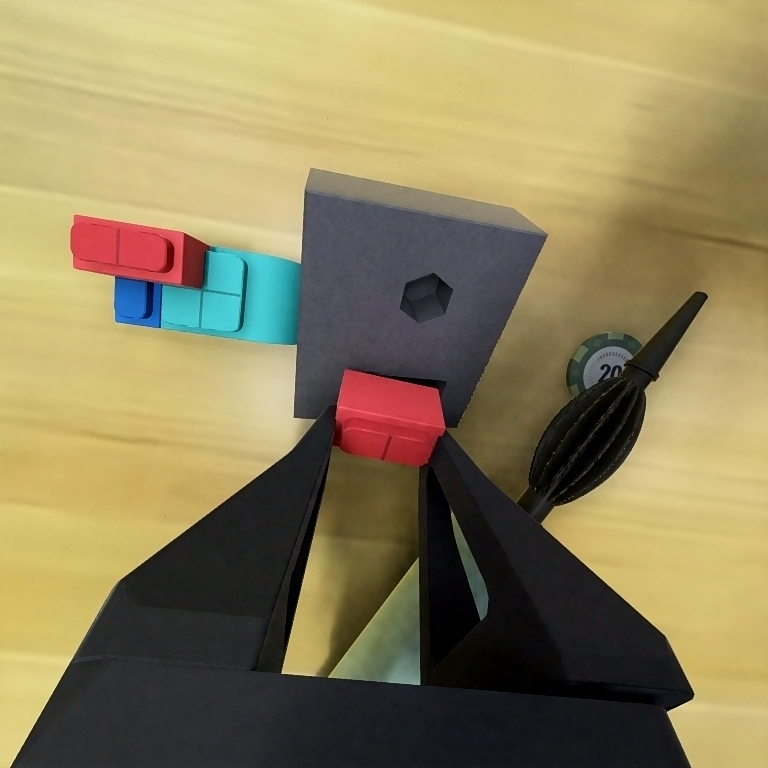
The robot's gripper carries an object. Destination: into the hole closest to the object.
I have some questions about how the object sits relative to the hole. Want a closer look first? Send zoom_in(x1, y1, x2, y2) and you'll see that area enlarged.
zoom_in(250, 290, 480, 520)
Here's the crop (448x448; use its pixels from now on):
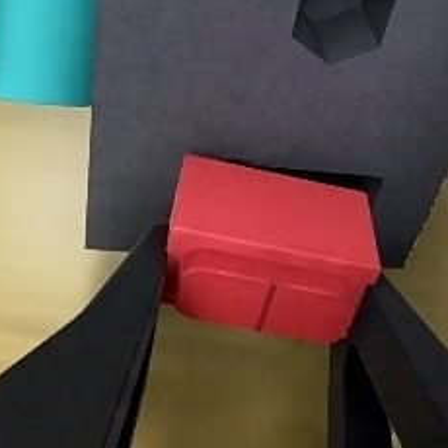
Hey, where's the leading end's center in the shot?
(266, 209)
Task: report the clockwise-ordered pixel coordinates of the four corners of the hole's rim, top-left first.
(207, 161), (384, 177), (359, 241), (194, 229)
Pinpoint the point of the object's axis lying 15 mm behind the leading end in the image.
(265, 267)
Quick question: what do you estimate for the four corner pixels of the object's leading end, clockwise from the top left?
(185, 153), (367, 192), (339, 259), (168, 225)
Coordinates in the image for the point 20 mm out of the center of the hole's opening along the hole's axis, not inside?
(304, 286)
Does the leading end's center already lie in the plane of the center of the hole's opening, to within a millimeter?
no
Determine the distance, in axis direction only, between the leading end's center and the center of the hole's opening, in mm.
5.8
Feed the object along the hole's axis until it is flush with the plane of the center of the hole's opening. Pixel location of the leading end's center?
(263, 187)
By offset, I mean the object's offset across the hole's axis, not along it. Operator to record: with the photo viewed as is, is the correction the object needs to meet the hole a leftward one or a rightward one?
Rightward
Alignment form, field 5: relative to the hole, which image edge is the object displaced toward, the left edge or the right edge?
Left edge
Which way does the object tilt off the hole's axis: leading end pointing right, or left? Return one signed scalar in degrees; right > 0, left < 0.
6
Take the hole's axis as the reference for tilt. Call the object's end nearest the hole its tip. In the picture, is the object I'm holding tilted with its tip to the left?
No
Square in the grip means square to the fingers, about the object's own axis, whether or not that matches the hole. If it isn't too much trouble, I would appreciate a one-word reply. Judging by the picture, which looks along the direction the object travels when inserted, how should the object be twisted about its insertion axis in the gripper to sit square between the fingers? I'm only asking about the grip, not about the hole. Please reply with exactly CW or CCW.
CCW
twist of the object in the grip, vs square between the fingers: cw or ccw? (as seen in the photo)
cw
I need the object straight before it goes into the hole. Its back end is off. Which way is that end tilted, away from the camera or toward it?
Toward the camera.
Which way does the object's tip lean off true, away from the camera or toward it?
Away
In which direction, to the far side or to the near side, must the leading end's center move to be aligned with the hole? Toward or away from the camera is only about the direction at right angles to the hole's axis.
far side
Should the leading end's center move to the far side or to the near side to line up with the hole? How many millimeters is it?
5.0 mm to the far side
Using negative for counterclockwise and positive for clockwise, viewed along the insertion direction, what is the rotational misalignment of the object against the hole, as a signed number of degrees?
+3°
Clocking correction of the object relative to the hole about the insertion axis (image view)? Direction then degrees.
CCW 3 deg
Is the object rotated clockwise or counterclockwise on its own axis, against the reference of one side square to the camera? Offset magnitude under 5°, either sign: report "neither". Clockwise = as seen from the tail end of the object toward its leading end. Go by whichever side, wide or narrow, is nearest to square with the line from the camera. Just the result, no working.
clockwise
